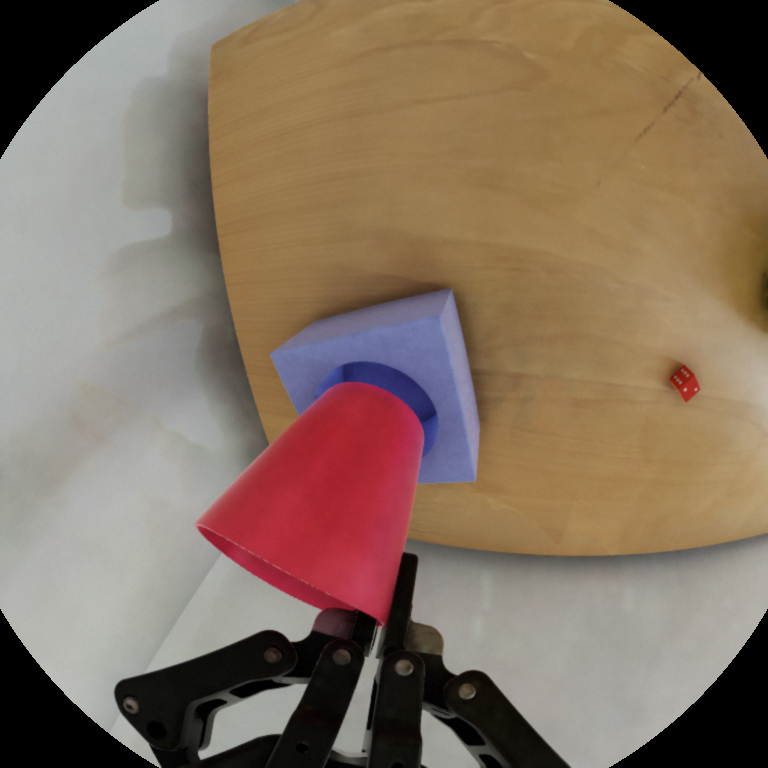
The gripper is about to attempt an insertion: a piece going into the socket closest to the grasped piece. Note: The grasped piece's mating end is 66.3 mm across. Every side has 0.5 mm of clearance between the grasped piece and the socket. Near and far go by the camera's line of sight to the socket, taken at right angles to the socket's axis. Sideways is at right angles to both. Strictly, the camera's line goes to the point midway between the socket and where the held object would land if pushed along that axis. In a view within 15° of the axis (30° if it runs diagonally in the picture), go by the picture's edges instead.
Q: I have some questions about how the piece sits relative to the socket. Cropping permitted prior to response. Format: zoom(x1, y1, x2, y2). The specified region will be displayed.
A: zoom(170, 270, 500, 600)
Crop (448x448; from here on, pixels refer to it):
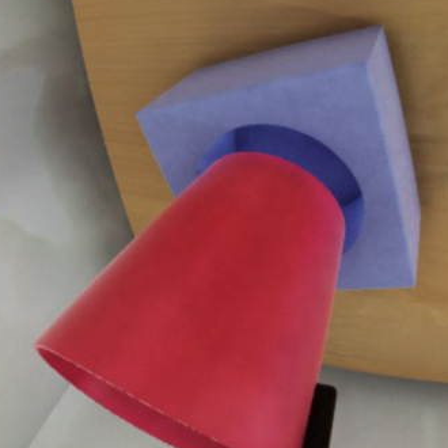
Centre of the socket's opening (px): (276, 204)
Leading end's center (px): (270, 213)
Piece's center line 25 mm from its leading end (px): (243, 265)
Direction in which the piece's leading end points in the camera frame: [0.33, -0.60, 0.73]
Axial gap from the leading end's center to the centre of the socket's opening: 6.3 mm
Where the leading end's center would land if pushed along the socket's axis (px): (276, 203)
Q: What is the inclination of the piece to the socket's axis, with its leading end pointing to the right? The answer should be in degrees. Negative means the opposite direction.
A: 0
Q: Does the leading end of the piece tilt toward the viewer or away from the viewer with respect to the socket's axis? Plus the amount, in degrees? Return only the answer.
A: 8 deg toward
